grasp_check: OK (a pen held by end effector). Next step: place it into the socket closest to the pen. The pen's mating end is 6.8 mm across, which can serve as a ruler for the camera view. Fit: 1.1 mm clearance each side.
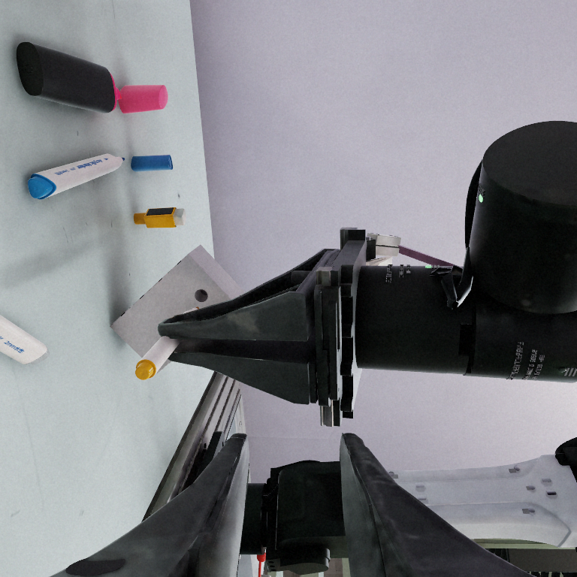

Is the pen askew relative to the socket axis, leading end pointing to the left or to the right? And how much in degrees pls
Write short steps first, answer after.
Leading end at (197, 308)
50 mm back along its center line: (171, 339)
If it were straight, that would be at (173, 339)
The difference has a component of 1.9 px to the left
At about 1.89 px/mm, that's 1.9 / 1.89 = 1.0 mm
Its rear end leans asin(1.0 / 50) = 1° that way, so its leading end points to the right
So: right, 1°
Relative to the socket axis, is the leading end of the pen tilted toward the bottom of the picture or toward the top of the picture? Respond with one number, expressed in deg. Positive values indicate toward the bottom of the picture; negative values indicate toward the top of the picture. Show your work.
Leading end at (197, 308)
50 mm back along its center line: (171, 339)
If it were straight, that would be at (173, 339)
The difference has a component of 0.2 px toward the top of the picture
At about 1.79 px/mm, that's 0.2 / 1.79 = 0.1 mm
Its rear end leans asin(0.1 / 50) = 0° that way
So: 0
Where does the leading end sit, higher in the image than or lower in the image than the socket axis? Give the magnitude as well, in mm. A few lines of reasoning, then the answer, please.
Leading end at (197, 308), socket at (201, 295)
Gap along the axis ≈ 19.8 mm
Pushed straight in, it lands at (205, 298)
Its miss has a component of 2.8 px toward the bottom of the picture
Scale that way ≈ 1.42 px/mm
Offset = 2.8 / 1.42 = 2.0 mm
So: lower, 2.0 mm
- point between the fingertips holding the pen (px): (172, 332)
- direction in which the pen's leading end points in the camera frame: [0.08, -0.28, 0.96]
